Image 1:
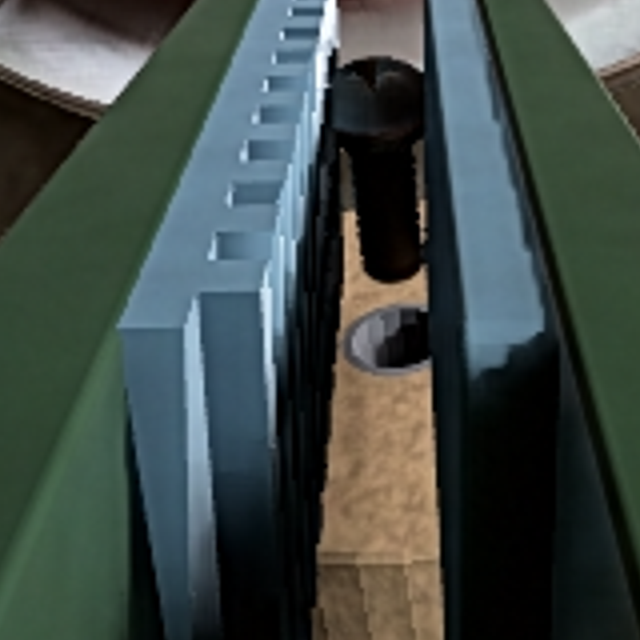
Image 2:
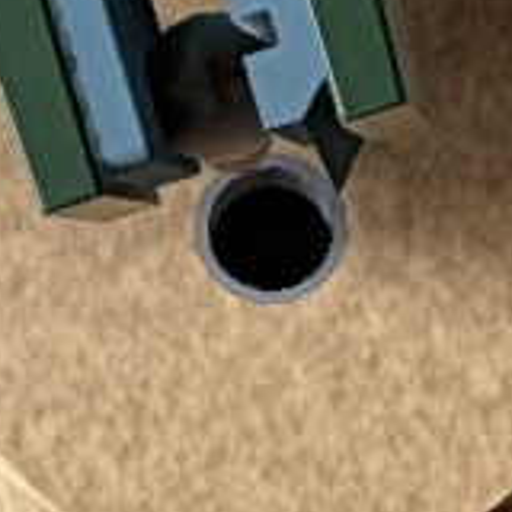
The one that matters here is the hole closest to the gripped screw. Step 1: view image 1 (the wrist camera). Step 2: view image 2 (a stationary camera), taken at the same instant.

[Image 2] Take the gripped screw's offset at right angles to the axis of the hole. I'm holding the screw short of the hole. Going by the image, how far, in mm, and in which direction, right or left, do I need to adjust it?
2.0 mm, right
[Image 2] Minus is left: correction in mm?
2.0 mm
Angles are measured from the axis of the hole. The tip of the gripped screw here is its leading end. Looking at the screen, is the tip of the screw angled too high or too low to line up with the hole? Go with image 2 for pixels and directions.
Too low
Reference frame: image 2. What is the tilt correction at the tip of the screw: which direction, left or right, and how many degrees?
Left, 3°
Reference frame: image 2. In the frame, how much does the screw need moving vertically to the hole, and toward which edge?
4.3 mm, toward the bottom edge
